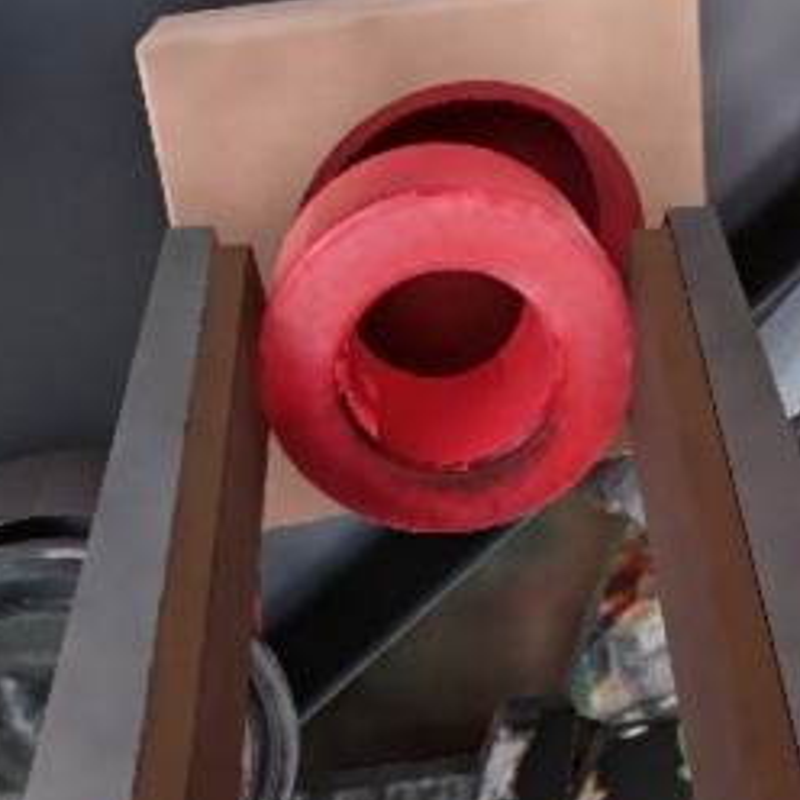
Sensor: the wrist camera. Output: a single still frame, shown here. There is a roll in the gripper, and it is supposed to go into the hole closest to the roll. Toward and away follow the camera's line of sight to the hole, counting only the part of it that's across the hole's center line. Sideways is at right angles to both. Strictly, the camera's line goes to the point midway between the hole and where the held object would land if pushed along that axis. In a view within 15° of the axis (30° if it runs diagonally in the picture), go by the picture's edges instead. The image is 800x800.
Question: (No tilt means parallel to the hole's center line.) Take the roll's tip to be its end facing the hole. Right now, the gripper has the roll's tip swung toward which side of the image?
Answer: Right
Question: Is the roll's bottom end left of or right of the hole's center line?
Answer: Left
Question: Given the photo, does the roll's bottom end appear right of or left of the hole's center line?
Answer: Left
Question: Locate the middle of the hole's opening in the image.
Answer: (472, 261)
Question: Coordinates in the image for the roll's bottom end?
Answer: (437, 297)
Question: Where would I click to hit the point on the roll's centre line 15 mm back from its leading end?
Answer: (450, 370)
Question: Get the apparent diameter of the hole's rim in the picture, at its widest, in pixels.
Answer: 330 px
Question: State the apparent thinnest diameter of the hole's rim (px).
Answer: 302 px
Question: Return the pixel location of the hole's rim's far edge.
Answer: (541, 387)
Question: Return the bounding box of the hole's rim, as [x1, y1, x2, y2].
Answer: [306, 98, 628, 410]
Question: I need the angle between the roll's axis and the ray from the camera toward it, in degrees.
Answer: 23.2°
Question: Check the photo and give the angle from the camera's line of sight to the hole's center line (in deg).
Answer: 23.9°
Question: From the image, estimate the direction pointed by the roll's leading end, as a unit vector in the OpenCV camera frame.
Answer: [-0.07, -0.27, 0.96]
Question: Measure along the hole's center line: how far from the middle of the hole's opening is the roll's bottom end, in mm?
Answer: 7.0 mm
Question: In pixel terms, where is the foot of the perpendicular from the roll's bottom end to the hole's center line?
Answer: (488, 286)
